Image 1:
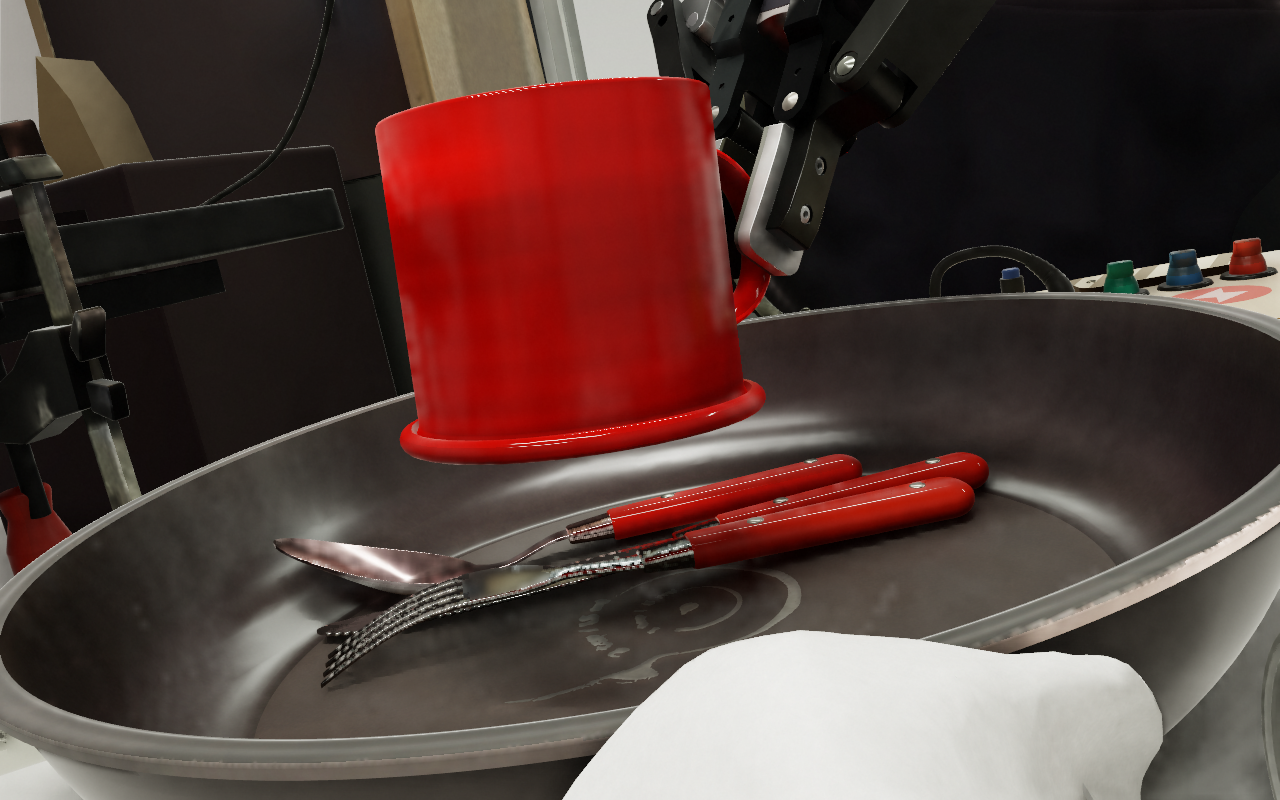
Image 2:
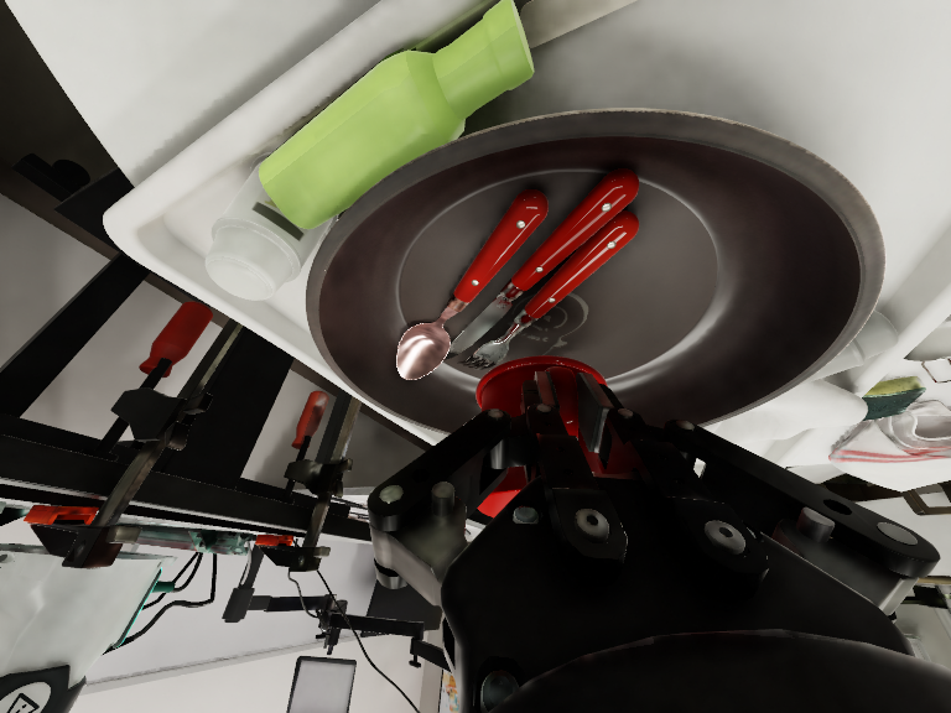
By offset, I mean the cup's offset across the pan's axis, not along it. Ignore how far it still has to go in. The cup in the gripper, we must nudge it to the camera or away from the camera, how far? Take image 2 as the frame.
To the camera, 13.3 mm.
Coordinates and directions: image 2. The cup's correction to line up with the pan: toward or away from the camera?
Toward
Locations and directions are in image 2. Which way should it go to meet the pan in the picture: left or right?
Right
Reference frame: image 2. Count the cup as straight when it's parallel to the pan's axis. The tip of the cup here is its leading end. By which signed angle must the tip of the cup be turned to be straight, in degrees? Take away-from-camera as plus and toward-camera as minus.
-5°
